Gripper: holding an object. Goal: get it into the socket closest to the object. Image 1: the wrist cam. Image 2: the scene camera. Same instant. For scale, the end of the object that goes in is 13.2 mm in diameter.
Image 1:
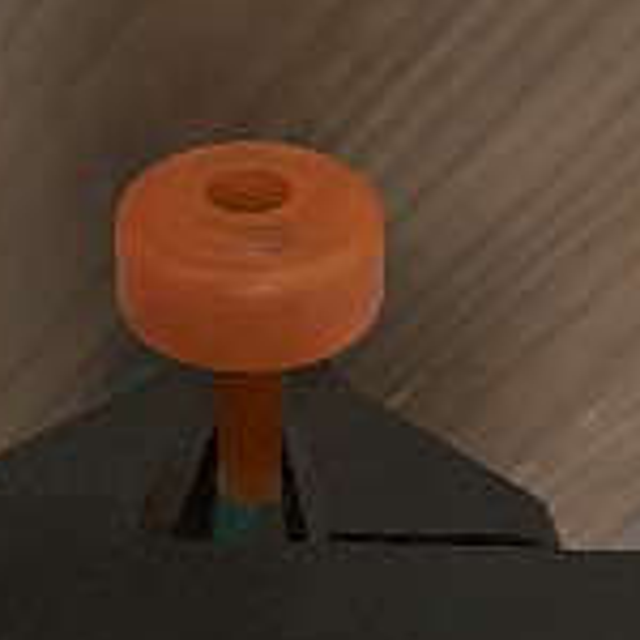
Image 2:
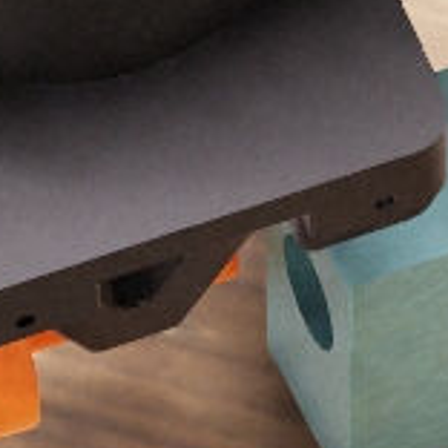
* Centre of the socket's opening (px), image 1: (200, 501)
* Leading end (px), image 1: (253, 482)
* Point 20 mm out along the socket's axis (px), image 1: (193, 400)
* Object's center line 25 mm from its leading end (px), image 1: (251, 348)
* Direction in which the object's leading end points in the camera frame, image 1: [0.00, 0.78, 0.63]
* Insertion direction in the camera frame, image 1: [0.02, 0.79, 0.61]
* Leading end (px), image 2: (228, 245)
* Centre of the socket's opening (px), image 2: (308, 292)
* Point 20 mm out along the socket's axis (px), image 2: (180, 335)
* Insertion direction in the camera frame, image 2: [0.90, -0.31, 0.31]
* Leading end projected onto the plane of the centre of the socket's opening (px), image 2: (286, 225)
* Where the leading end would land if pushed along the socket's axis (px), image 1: (255, 527)
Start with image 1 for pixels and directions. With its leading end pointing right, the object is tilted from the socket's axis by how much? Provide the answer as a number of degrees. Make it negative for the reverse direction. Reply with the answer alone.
-1
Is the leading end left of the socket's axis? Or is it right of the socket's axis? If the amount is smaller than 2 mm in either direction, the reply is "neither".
Right
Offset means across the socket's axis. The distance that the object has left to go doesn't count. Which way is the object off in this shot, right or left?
It's off to the right.
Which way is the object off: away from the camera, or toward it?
toward
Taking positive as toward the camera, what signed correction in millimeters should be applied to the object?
-6.4 mm
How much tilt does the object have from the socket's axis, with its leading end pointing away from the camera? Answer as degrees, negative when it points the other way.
2
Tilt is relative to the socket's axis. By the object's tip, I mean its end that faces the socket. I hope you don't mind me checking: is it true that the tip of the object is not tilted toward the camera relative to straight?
Yes
